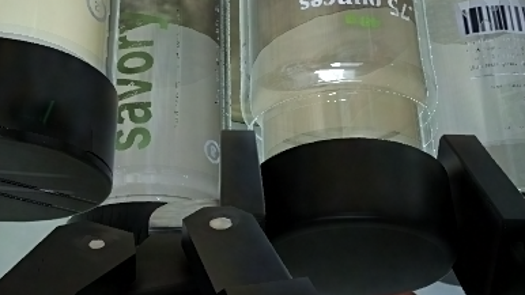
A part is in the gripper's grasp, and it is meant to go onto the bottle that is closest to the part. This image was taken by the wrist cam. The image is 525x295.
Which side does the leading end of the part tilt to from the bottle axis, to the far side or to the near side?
Far side
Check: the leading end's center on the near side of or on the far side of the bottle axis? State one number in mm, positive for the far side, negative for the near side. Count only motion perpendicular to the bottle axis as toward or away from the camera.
0
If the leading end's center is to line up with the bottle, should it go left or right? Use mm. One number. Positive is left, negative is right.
0
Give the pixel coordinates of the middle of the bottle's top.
(343, 168)
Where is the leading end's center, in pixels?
(345, 188)
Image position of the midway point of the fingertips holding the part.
(341, 172)
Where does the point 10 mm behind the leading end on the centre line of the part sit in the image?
(349, 233)
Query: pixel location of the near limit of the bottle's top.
(340, 130)
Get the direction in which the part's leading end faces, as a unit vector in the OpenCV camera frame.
[0.03, -0.82, 0.57]
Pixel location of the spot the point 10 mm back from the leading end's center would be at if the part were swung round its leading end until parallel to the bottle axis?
(349, 235)
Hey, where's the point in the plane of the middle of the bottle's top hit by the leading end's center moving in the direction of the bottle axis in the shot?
(344, 168)
